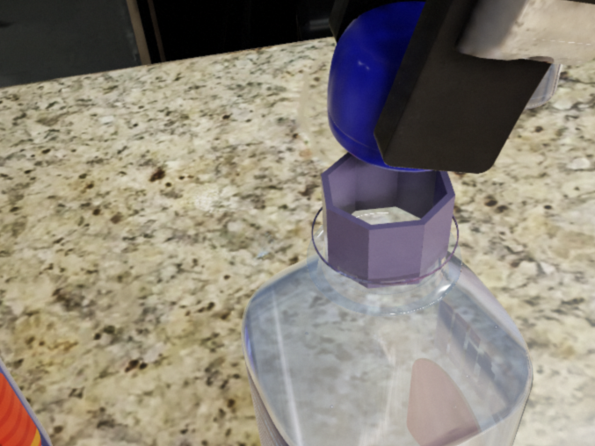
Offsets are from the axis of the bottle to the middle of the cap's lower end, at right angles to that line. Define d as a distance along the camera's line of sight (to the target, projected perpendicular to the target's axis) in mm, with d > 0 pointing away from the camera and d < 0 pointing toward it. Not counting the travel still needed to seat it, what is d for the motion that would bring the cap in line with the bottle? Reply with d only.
-13.2
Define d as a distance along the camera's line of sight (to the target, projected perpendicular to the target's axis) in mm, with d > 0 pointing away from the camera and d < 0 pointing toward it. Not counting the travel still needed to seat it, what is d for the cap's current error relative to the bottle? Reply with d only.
13.2
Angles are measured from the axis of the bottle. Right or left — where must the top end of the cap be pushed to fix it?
It must be pushed to the left.
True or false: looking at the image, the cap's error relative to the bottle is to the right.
True
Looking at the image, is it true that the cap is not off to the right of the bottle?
No
